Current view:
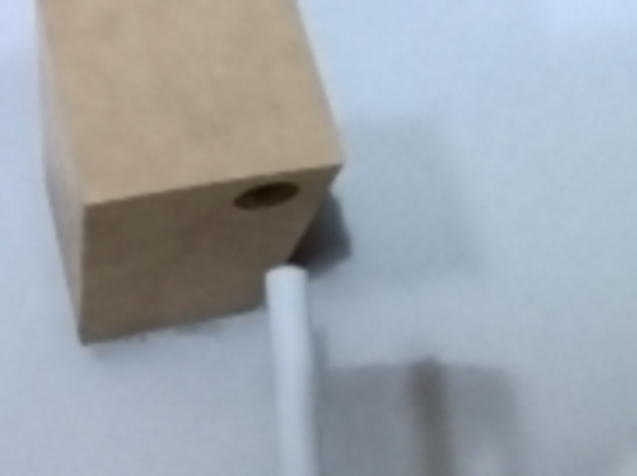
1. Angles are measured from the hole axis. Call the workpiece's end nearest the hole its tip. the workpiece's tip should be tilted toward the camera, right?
yes
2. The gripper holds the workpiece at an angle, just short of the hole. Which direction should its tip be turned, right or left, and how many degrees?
Left, 10 degrees
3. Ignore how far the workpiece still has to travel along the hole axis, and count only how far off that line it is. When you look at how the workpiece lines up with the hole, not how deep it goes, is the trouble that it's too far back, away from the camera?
Yes
